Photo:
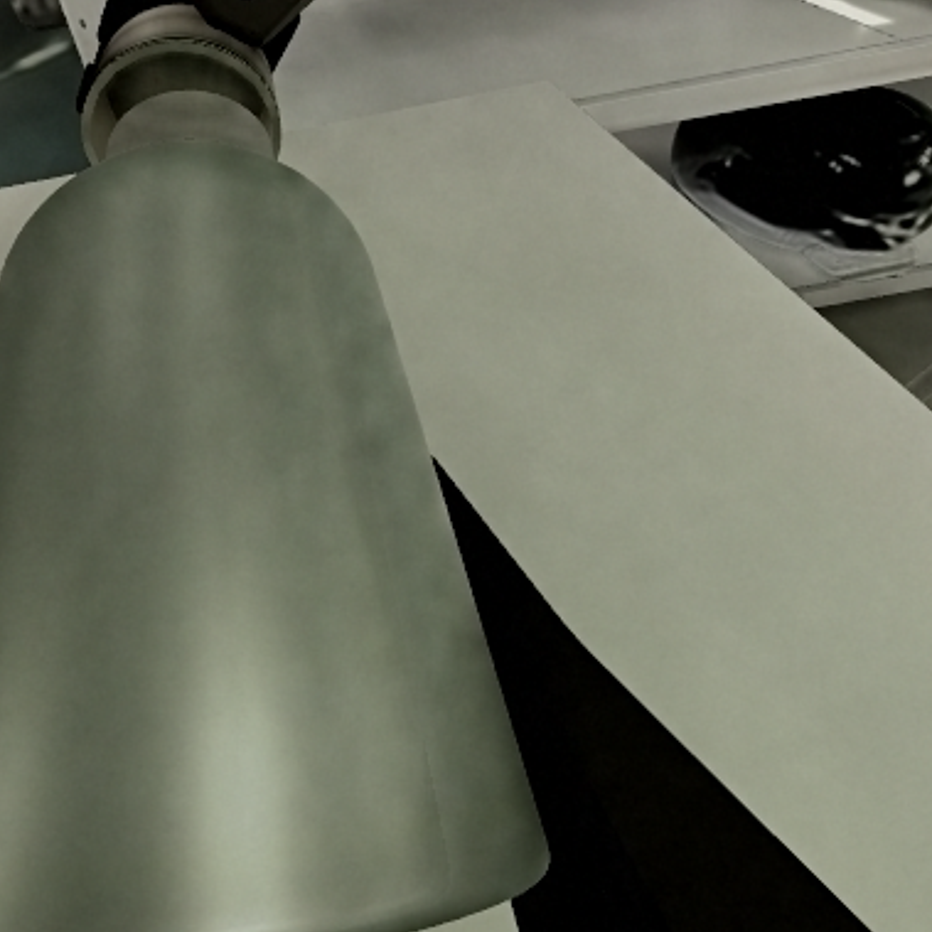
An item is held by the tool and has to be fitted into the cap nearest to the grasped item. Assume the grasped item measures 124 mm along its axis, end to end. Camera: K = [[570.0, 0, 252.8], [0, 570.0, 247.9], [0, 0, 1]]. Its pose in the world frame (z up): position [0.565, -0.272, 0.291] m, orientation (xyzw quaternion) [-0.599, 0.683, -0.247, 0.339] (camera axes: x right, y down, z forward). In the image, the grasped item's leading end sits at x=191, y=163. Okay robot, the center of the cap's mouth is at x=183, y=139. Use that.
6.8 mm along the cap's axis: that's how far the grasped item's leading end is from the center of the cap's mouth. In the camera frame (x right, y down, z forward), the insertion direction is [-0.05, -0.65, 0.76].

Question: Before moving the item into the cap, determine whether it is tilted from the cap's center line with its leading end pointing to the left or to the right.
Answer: Left
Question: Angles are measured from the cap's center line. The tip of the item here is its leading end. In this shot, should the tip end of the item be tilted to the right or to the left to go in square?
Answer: It should be tilted to the right.
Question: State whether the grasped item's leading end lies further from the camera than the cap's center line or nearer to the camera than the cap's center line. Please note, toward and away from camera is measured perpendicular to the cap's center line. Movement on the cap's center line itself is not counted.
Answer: Further
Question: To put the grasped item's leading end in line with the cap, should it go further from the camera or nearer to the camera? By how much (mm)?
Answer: 2.8 mm nearer
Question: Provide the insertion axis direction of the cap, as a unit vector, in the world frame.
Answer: [1.00, 0.00, 0.00]
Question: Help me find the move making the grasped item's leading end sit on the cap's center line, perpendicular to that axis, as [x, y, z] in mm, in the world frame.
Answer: [0.0, 1.5, 3.4]
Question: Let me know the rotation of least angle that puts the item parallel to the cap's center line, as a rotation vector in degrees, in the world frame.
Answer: [0, 6, -1]
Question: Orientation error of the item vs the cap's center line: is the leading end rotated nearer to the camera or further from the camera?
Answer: Nearer
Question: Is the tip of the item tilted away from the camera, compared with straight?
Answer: No
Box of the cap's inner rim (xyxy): [90, 51, 273, 212]
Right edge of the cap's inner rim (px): x=273, y=147
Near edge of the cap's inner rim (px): x=188, y=50
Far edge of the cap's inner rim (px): x=178, y=212
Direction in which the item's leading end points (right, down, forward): [-0.09, -0.73, 0.68]
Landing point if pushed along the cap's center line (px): x=191, y=149
